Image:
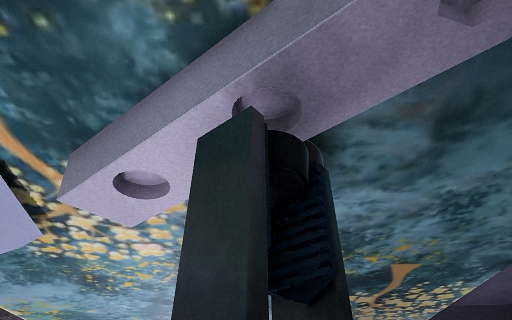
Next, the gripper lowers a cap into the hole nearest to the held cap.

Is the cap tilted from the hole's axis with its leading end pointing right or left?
Right

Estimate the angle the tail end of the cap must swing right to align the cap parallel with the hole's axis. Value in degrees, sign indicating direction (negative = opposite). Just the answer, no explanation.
5

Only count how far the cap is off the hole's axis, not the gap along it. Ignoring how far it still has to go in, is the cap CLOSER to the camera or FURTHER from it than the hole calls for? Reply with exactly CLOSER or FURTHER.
CLOSER

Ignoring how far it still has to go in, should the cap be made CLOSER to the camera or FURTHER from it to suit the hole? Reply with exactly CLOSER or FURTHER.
FURTHER
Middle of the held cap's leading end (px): (269, 153)
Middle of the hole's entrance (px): (267, 113)
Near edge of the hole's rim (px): (265, 87)
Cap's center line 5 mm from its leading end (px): (269, 165)
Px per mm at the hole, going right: 2.7
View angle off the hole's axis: 48°
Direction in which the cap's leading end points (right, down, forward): [0.06, -0.82, 0.58]
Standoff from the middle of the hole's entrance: 20 mm
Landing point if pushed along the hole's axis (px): (267, 109)
